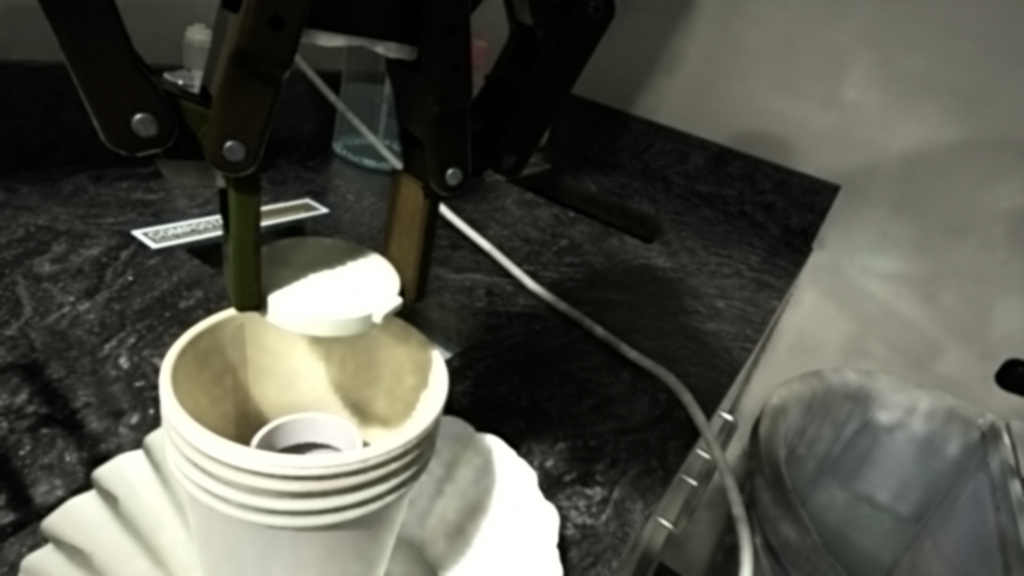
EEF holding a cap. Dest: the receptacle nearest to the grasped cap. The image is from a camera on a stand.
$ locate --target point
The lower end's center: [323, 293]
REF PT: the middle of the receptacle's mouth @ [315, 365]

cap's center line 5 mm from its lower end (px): [325, 279]
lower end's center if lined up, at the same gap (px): [322, 293]
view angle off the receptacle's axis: 53 degrees
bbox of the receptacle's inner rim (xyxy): [172, 301, 438, 455]
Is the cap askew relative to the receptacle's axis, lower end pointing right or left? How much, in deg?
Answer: 1 degree left
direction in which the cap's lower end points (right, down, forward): [-0.27, 0.83, 0.48]
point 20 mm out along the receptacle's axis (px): [320, 311]
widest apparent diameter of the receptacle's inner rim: 266 px
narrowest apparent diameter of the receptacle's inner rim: 154 px
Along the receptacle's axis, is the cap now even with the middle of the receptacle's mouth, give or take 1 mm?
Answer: no
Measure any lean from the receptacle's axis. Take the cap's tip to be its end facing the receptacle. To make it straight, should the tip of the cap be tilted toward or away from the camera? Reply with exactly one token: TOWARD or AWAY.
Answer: TOWARD
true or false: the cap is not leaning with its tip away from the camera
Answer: false
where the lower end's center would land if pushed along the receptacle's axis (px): [316, 364]
